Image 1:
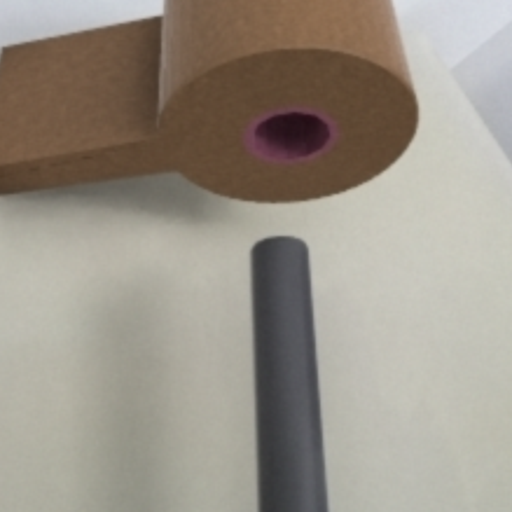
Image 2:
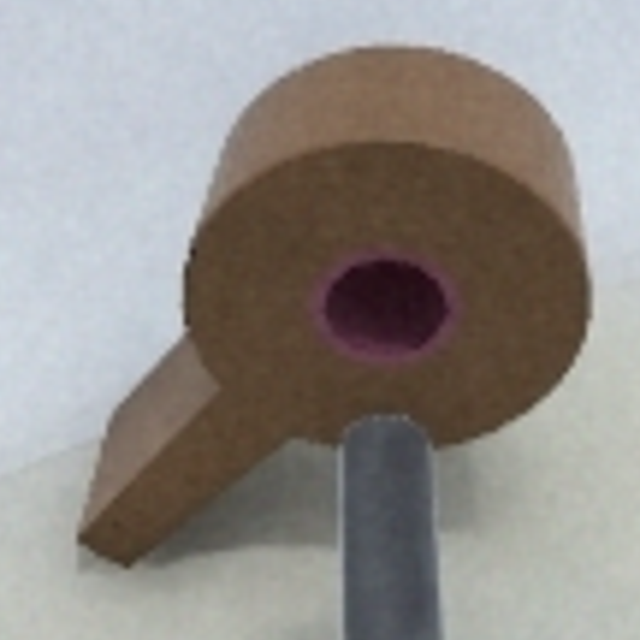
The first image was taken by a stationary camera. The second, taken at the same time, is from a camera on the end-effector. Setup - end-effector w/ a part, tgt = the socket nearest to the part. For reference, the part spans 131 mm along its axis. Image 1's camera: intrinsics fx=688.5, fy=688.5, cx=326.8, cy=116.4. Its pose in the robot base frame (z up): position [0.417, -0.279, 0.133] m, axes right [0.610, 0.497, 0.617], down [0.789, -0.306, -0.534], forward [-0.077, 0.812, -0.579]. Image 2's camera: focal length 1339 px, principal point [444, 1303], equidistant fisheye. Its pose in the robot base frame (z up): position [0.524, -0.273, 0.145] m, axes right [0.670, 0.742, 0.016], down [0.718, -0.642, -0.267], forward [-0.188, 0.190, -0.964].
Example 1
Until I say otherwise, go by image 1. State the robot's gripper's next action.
Tilt the part's rear end 7° toward the camera, pivoting on its leading end. Move the part 4.1 mm right and 6.2 mm toward the camera. Then push it straight in.
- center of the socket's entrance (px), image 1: [291, 136]
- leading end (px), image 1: [278, 243]
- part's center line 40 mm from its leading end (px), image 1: [292, 484]
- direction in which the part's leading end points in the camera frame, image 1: [-0.09, -0.86, 0.50]
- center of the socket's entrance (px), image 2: [385, 308]
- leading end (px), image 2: [384, 439]
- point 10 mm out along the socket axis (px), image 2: [382, 349]
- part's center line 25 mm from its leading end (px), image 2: [390, 591]
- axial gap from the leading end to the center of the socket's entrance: 19.8 mm
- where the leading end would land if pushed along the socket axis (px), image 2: [390, 353]
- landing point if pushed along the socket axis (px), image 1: [272, 156]

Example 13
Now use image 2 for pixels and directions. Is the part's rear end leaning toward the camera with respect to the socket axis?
no

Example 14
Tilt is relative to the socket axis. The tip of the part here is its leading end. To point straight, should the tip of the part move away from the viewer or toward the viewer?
away
